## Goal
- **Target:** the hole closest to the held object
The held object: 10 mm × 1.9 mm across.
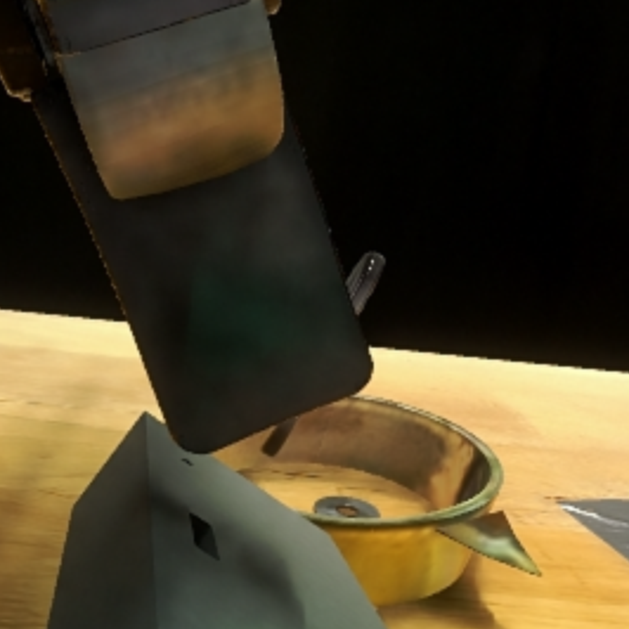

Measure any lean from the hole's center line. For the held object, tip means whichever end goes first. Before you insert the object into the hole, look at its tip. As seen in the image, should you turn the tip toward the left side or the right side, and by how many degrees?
The left side, 7 degrees
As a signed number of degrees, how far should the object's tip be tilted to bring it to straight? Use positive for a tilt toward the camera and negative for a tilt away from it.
+3°
